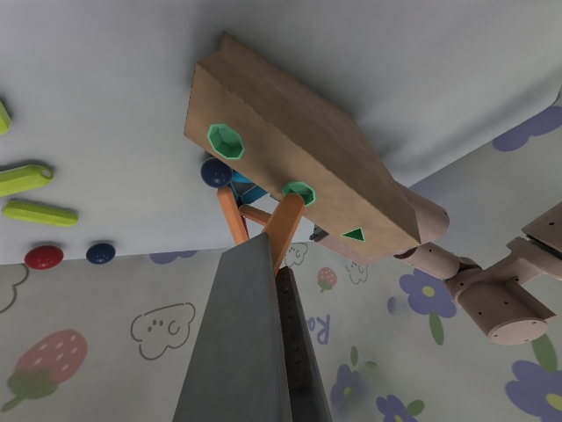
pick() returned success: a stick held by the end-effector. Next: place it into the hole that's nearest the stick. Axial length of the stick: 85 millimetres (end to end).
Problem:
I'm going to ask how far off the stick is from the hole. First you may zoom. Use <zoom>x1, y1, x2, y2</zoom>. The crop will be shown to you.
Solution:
<zoom>230, 160, 360, 290</zoom>
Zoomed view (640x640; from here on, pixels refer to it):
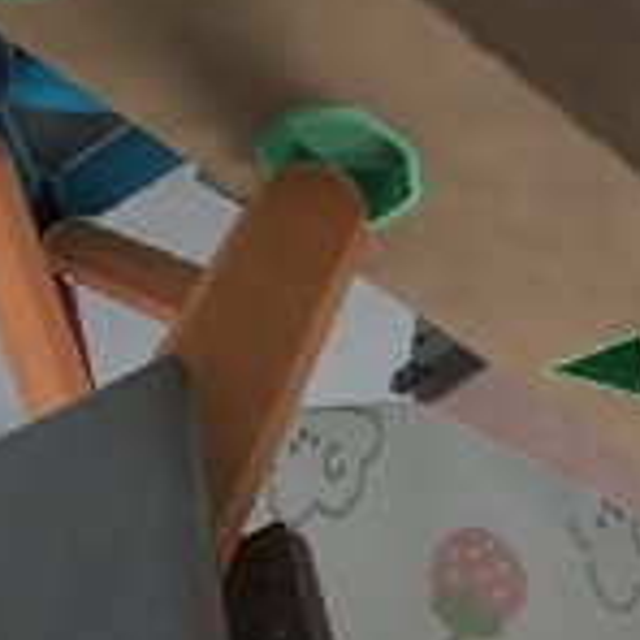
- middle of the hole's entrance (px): (337, 170)
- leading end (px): (323, 191)
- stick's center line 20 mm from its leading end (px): (277, 279)
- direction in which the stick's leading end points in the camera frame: [0.36, -0.64, 0.68]
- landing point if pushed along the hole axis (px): (328, 178)
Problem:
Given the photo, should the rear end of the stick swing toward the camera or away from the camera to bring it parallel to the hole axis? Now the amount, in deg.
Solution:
away, 6.8°
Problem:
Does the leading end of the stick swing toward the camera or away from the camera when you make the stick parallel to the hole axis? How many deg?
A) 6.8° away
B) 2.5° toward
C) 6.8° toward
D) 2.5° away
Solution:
C
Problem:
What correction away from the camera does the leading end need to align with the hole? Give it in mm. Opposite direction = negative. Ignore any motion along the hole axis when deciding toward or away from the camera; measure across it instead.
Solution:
-2
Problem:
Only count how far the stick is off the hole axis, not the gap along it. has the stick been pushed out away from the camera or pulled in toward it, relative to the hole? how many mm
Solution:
pushed out away from the camera, 2 mm
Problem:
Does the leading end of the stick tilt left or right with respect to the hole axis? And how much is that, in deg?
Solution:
right, 6.0°
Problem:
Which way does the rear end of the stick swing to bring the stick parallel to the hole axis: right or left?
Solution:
right
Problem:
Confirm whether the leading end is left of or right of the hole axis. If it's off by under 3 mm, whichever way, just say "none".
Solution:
none
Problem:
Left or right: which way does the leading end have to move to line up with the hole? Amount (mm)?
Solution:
right, 1 mm
